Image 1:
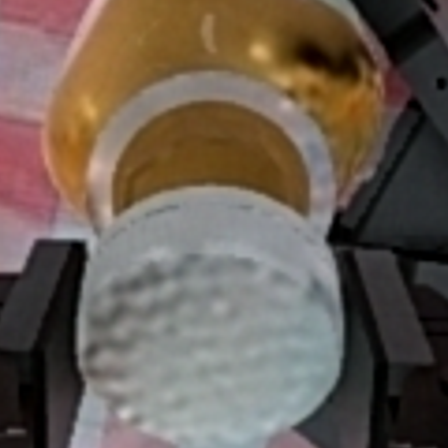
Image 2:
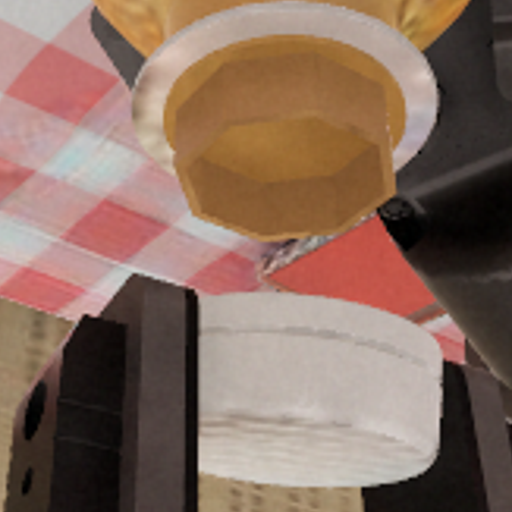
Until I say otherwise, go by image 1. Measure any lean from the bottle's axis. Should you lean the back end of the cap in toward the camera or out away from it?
toward

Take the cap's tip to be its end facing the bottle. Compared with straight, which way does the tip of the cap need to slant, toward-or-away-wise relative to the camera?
Away from the camera

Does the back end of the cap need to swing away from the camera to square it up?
No
